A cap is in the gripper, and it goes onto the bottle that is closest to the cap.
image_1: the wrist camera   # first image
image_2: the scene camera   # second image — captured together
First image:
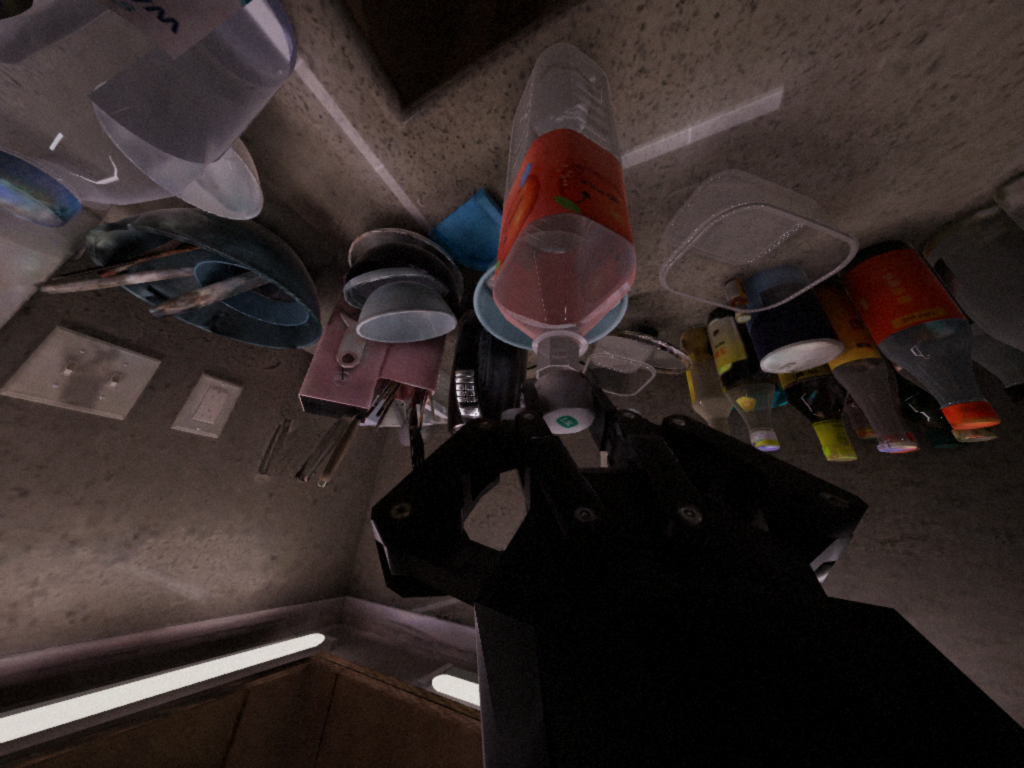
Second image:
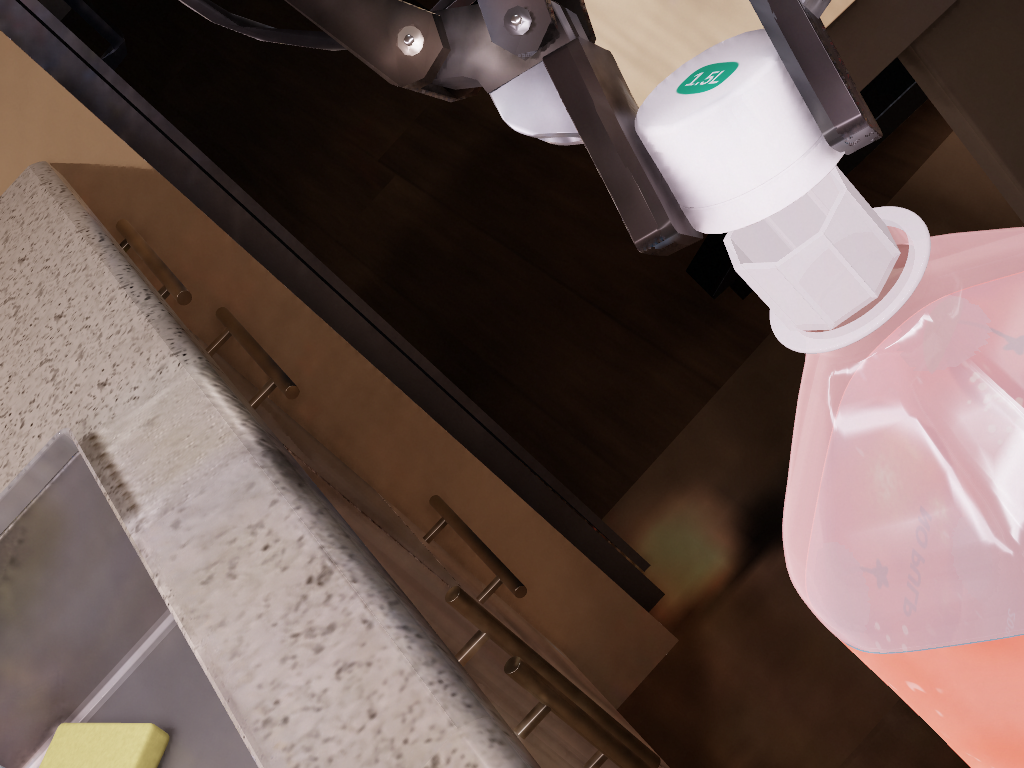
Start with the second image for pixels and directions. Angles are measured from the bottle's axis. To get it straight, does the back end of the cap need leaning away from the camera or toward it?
Toward the camera
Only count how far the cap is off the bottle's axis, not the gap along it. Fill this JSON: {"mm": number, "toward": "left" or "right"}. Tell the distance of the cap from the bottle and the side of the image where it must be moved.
{"mm": 2, "toward": "left"}
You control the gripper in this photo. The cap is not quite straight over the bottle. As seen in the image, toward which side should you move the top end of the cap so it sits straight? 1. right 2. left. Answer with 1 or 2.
2
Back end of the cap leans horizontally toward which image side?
Right
